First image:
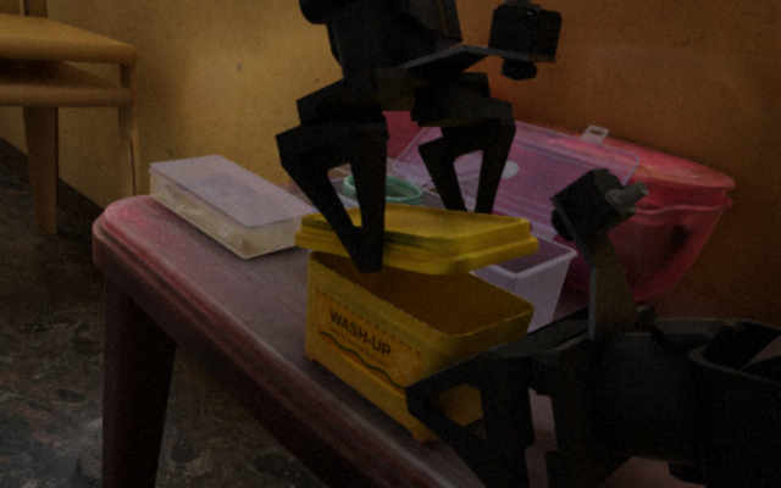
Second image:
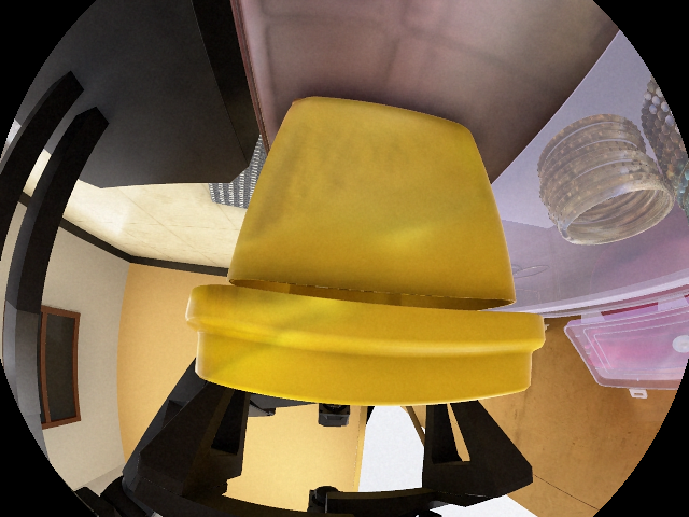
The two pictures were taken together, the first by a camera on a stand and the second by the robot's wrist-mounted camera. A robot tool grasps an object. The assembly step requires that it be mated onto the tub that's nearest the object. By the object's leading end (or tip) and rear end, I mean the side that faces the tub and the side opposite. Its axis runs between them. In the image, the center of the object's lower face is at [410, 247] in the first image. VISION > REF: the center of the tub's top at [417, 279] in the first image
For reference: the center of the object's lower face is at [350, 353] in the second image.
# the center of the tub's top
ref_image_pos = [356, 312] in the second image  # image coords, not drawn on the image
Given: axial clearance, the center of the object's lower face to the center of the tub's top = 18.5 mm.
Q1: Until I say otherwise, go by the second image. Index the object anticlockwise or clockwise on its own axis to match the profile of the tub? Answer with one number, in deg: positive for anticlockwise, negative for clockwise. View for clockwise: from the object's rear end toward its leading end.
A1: 1
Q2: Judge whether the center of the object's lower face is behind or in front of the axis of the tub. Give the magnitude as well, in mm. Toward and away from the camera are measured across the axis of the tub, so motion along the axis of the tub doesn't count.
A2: 8 mm in front
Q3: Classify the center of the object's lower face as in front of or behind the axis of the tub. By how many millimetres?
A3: 8 mm in front
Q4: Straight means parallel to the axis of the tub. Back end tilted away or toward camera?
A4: toward
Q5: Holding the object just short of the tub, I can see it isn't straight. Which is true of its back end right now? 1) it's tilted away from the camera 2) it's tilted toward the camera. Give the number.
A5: 2
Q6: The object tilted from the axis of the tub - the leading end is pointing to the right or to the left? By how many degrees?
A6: 0°
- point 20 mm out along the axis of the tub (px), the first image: [423, 248]
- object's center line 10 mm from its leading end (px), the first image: [410, 230]
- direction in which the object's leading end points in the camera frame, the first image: [0.02, 0.98, 0.19]
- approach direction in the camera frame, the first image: [-0.15, 0.93, 0.33]
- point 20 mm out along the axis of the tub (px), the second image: [352, 355]
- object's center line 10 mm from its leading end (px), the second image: [348, 376]
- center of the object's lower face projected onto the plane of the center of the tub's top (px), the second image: [353, 310]
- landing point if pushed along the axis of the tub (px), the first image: [405, 275]
